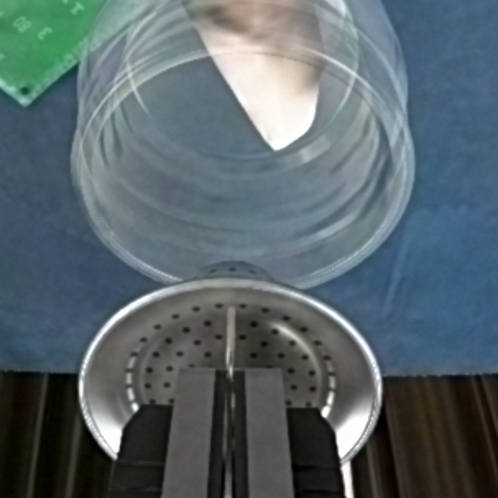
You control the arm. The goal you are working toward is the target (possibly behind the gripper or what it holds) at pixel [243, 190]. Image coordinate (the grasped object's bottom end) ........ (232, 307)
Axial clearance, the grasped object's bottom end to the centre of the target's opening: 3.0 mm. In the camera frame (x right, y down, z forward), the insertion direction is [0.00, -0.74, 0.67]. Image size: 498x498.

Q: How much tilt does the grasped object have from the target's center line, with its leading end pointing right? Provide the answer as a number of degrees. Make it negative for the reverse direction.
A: 0.5

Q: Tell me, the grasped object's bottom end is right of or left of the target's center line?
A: Left

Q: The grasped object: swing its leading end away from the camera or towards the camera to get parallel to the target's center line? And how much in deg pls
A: 16.7° towards

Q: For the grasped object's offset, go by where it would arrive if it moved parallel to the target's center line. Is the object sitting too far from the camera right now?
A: Yes

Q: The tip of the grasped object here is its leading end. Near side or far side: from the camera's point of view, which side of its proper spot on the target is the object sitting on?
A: Far side

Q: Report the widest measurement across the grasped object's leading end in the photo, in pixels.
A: 114

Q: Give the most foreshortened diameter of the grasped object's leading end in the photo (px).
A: 93

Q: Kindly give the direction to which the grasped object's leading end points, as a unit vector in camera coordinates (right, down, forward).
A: [0.01, -0.52, 0.85]

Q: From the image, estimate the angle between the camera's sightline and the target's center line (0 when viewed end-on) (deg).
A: 40.9

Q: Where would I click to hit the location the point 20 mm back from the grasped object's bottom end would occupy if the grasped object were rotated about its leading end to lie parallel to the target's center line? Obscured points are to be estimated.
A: (231, 400)

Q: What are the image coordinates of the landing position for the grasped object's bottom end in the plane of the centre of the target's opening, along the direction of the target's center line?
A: (232, 294)
